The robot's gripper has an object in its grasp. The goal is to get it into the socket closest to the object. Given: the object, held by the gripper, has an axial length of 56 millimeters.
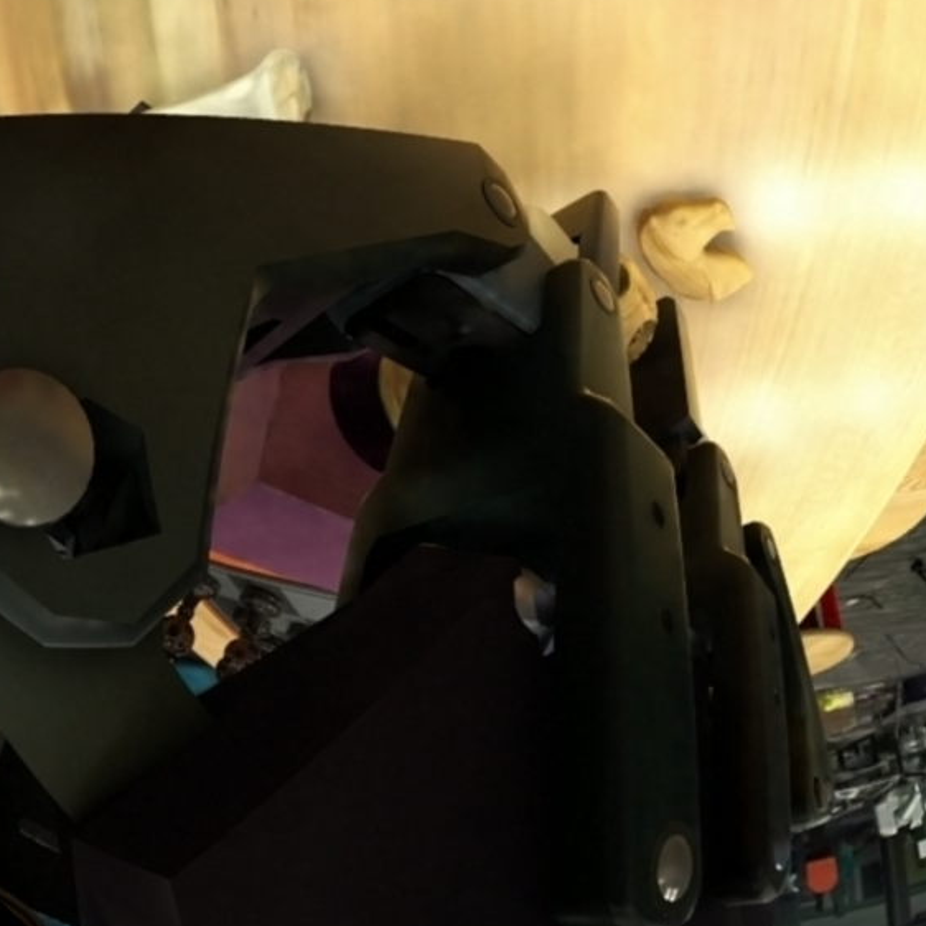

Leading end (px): x=424, y=406
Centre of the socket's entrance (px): x=392, y=407
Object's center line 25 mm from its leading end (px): x=512, y=356
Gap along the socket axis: 4.0 mm
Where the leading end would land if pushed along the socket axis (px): x=413, y=412
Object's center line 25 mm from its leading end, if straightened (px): x=509, y=359

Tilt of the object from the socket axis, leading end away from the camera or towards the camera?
Towards

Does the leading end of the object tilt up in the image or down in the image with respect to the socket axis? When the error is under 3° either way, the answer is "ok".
ok

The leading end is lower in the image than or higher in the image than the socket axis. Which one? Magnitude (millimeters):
3.3 mm lower

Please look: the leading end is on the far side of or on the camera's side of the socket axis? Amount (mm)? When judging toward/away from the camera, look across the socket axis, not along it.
5.5 mm to the far side

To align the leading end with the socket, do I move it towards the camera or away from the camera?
Towards
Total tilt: 4°
